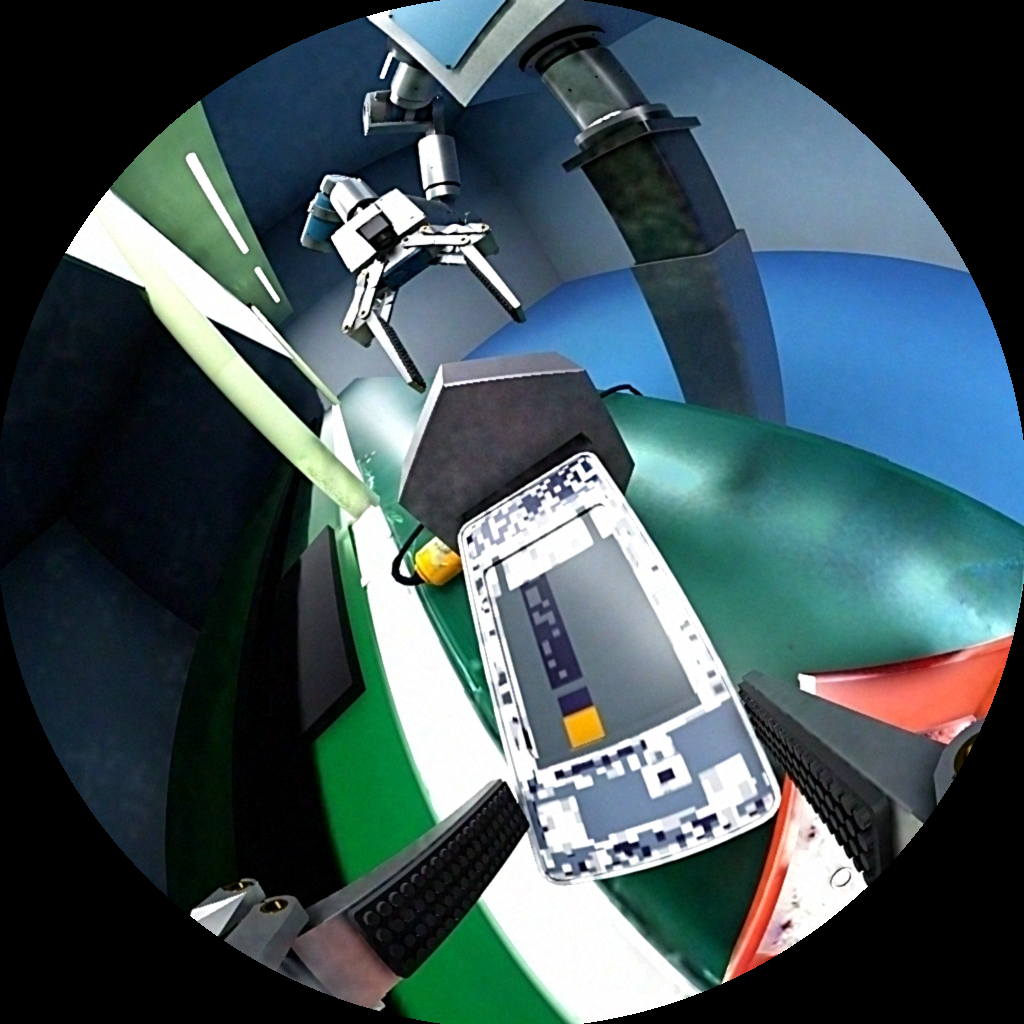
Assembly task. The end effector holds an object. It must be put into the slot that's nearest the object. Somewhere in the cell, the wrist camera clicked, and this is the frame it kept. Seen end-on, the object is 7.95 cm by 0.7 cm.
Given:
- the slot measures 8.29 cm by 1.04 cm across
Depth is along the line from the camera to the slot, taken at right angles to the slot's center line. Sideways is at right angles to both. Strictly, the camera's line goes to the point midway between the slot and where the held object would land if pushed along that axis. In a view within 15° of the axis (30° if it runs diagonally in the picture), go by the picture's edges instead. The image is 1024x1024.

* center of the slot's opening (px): (523, 482)
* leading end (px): (523, 492)
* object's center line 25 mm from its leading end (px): (537, 528)
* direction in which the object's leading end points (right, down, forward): [-0.24, -0.69, 0.69]
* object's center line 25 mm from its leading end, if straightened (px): (535, 522)
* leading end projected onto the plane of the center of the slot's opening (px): (518, 483)
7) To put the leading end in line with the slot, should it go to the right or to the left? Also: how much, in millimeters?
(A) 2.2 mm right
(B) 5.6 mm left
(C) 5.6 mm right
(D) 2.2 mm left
A
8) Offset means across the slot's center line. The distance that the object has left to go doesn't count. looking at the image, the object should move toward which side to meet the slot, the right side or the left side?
the right side
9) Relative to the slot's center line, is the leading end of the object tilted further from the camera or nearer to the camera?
nearer
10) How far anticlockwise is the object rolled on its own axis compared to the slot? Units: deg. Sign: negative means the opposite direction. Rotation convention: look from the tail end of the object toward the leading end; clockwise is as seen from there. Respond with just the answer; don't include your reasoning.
-1
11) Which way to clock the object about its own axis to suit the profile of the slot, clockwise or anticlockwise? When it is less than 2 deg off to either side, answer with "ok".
ok
